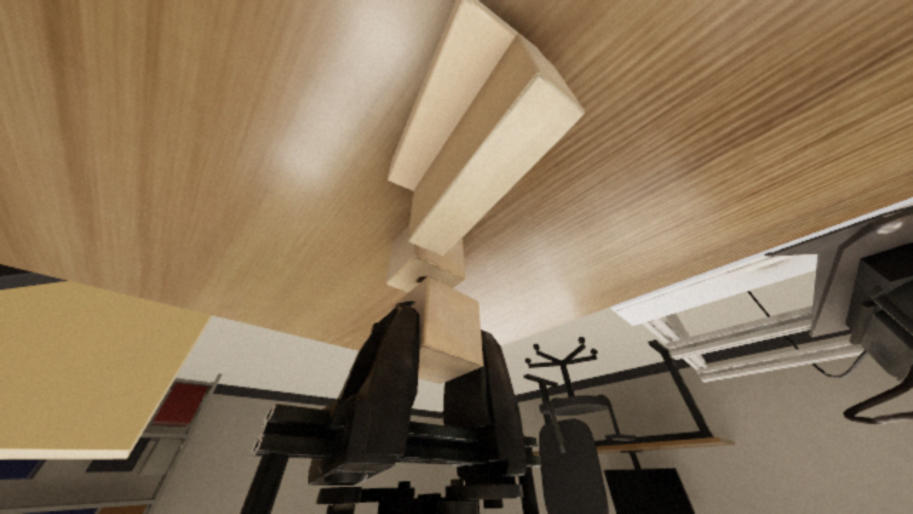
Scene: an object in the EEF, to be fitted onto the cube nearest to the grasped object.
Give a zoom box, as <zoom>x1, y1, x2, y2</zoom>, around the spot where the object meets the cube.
<zoom>320, 220, 520, 420</zoom>
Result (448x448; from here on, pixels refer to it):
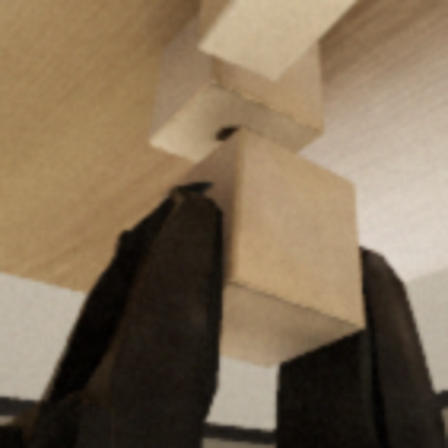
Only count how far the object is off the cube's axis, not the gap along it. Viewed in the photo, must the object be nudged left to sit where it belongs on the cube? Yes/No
Yes
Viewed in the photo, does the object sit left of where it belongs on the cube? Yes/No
No
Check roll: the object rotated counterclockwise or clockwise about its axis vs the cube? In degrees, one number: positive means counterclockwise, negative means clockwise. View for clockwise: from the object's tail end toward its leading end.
-1.2
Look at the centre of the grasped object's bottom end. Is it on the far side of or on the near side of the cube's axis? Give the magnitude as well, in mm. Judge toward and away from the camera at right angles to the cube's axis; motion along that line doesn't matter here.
3.0 mm to the near side
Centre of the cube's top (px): (236, 140)
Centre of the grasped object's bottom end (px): (259, 187)
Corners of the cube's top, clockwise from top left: (144, 145), (213, 81), (329, 134), (254, 186)
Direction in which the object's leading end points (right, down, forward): [-0.02, -0.74, 0.67]
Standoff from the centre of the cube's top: 13.9 mm
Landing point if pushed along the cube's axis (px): (260, 133)
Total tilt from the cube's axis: 3.4°
